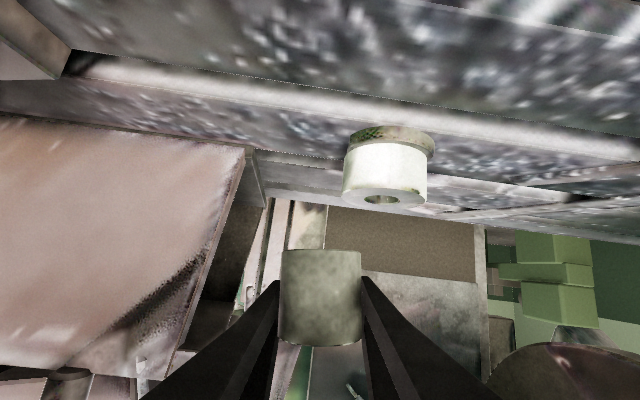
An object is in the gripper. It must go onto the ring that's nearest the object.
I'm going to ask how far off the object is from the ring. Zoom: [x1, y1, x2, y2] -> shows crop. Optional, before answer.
[160, 40, 520, 400]
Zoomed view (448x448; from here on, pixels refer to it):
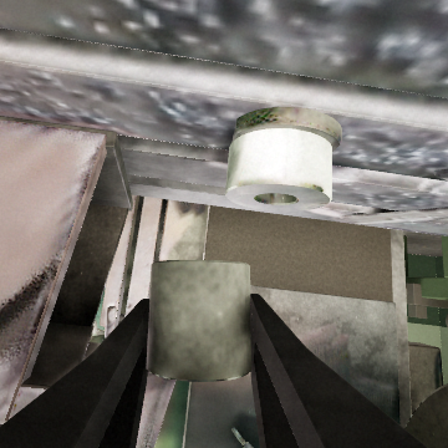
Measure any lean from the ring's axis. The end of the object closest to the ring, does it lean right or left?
It leans left.
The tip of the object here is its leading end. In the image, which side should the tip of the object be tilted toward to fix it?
Right
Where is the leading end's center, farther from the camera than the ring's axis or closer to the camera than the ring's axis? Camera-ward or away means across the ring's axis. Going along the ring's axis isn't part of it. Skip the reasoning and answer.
Closer
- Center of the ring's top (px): (276, 199)
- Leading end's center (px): (200, 263)
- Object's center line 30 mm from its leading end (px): (198, 357)
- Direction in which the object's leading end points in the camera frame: [0.02, -0.96, 0.26]
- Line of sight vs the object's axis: 86 degrees
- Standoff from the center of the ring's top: 28.2 mm
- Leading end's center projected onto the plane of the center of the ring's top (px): (209, 186)
